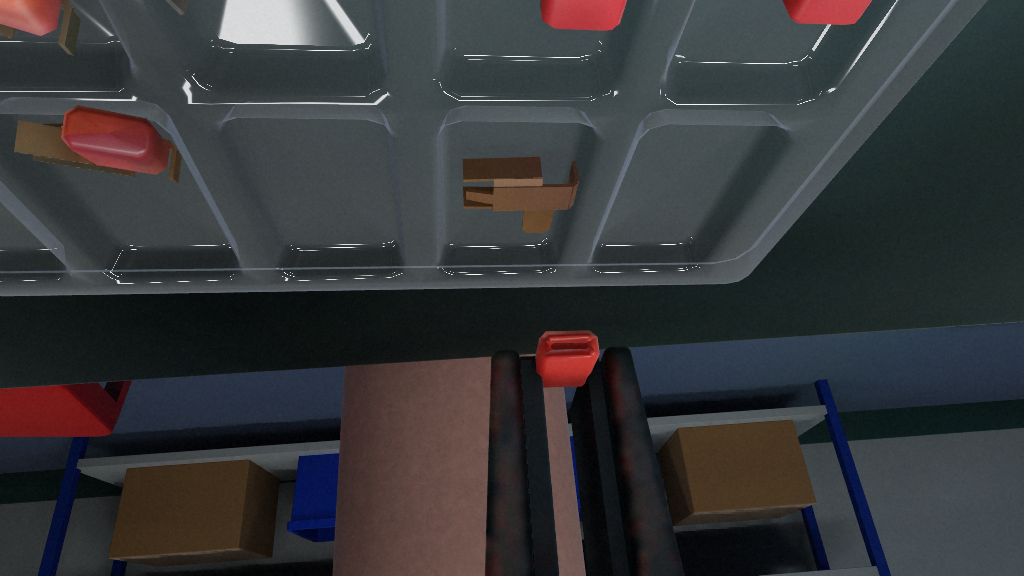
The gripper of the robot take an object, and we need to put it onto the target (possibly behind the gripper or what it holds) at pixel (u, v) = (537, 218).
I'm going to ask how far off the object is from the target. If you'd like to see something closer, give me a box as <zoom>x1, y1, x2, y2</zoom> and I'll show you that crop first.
<zoom>460, 170, 730, 440</zoom>
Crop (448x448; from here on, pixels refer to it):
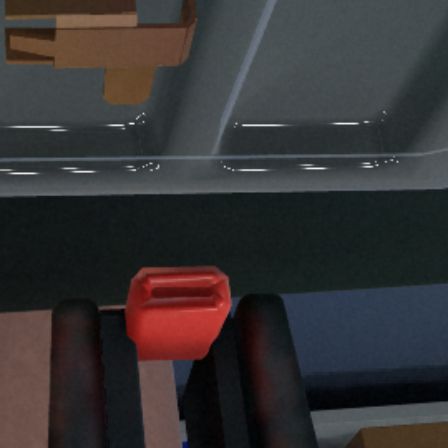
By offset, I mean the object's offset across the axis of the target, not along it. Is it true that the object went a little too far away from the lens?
Yes
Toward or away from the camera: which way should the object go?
Toward the camera
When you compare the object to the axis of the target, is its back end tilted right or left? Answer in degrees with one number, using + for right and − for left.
-1
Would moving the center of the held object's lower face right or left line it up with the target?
left
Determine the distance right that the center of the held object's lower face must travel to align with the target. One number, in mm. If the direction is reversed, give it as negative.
-1.6
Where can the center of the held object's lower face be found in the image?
(171,292)
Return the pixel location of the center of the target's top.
(128,80)
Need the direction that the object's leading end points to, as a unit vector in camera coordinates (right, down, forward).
[-0.05, -0.88, 0.47]
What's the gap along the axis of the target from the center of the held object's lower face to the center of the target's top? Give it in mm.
18.2 mm
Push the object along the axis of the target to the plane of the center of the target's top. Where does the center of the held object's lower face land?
(149,115)
